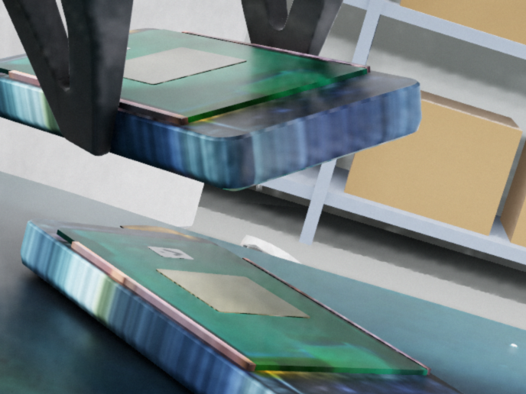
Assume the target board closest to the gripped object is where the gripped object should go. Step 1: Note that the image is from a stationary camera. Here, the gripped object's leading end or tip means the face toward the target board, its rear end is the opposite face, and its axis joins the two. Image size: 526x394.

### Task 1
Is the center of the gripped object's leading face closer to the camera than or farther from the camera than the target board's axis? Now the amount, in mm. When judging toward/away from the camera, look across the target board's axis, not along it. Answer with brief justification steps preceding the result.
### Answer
Leading end at (185, 123), target board at (234, 294)
Gap along the axis ≈ 31.8 mm
Pushed straight on, it lands at (150, 250)
Its miss has a component of 21.0 px farther from the camera
Scale that way ≈ 1.02 px/mm
Offset = 21.0 / 1.02 = 20.6 mm
Answer: 20.6 mm farther

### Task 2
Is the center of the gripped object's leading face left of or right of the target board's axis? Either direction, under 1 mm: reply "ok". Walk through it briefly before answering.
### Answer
Leading end at (185, 123), target board at (234, 294)
Gap along the axis ≈ 31.8 mm
Pushed straight on, it lands at (150, 250)
Its miss has a component of 92.3 px left
Scale that way ≈ 4.29 px/mm
Offset = 92.3 / 4.29 = 21.5 mm
Answer: Left

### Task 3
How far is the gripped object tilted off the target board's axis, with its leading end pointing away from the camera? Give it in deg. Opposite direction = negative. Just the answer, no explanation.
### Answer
9

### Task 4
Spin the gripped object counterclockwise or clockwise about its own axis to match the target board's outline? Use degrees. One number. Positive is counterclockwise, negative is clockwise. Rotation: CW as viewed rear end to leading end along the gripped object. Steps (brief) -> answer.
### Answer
Across its leading end, its midline runs from (86, 151) to (274, 99)
Matched to the target board, that would run from (84, 150) to (275, 99)
So it's rolled about 2° counterclockwise
Answer: -2

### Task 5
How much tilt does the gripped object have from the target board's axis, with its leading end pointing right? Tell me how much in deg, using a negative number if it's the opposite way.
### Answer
21

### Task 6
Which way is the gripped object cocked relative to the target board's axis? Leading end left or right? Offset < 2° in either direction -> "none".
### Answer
Right

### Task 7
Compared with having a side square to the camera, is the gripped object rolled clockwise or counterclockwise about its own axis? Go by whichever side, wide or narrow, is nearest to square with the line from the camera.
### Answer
Counterclockwise
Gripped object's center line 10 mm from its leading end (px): (179, 82)
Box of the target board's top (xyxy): [46, 224, 434, 369]
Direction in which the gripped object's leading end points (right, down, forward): [0.06, 0.92, 0.39]
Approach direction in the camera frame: [-0.29, 0.93, 0.21]
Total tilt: 23°
